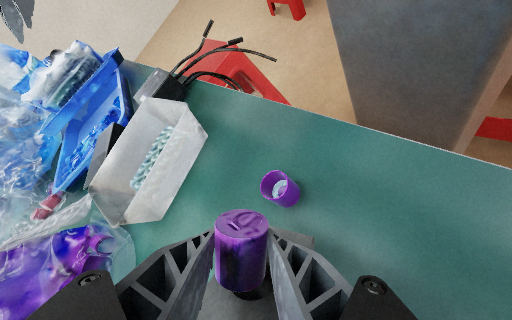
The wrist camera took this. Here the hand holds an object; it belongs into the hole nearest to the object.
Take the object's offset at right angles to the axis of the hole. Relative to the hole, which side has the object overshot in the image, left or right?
Left
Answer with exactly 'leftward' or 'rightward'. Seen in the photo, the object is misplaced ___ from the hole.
leftward
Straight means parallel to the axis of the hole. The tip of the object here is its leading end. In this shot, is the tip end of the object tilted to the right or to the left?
It's tilted to the left.
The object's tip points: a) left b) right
a
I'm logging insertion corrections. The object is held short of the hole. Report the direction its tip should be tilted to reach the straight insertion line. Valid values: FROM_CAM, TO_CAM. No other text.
FROM_CAM
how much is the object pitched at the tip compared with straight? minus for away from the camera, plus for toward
+7°
